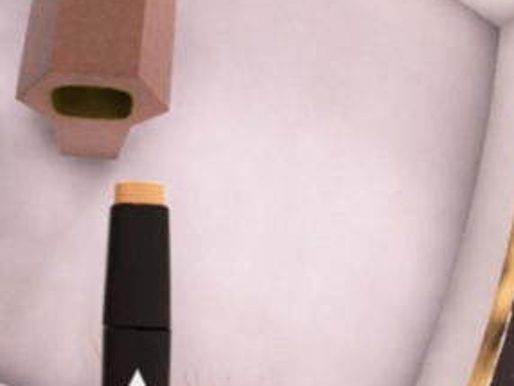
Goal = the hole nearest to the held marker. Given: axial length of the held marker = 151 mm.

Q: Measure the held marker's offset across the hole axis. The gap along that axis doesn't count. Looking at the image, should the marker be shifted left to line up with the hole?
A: Yes
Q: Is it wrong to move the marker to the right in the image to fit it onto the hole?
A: Yes
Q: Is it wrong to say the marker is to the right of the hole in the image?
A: No
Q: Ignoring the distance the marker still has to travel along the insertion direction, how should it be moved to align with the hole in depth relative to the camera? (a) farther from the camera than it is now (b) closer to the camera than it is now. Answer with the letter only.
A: a
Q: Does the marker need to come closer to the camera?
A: No.
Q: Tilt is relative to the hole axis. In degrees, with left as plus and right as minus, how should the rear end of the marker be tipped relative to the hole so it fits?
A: +3.3°
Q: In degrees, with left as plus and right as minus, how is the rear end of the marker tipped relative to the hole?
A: -3.3°
